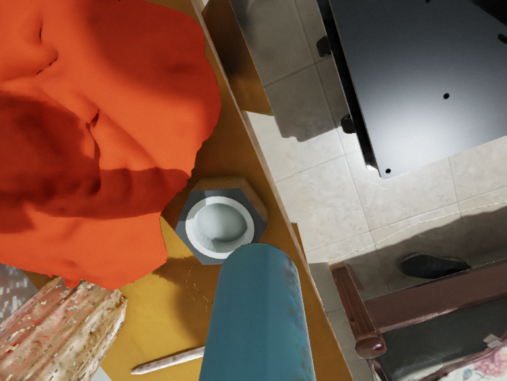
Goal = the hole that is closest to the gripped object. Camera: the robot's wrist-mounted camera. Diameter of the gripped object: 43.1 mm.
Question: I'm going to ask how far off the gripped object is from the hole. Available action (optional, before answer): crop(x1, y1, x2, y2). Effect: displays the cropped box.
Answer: crop(150, 101, 430, 381)
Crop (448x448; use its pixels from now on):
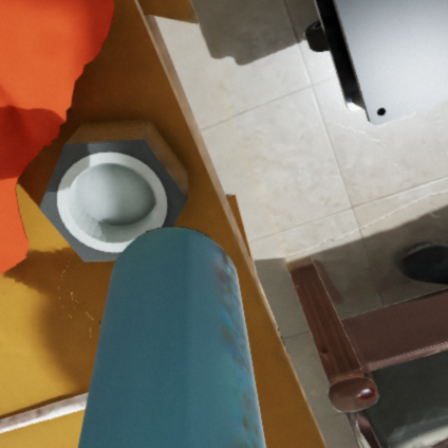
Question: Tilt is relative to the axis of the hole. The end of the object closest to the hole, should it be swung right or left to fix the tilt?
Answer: It should be swung right.
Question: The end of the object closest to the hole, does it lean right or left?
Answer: It leans left.
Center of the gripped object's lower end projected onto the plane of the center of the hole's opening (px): (177, 183)
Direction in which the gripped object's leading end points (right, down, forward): [0.03, -0.42, 0.91]
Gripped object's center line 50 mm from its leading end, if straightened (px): (168, 396)
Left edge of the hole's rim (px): (68, 195)
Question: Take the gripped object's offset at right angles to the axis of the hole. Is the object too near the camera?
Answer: Yes
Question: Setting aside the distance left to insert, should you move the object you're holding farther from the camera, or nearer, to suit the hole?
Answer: Farther
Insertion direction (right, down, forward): [0.04, -0.32, 0.95]
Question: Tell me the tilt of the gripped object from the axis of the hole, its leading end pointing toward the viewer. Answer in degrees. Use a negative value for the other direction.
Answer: 6
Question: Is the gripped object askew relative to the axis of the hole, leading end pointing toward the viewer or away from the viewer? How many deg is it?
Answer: Toward, 6 degrees
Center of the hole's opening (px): (111, 204)
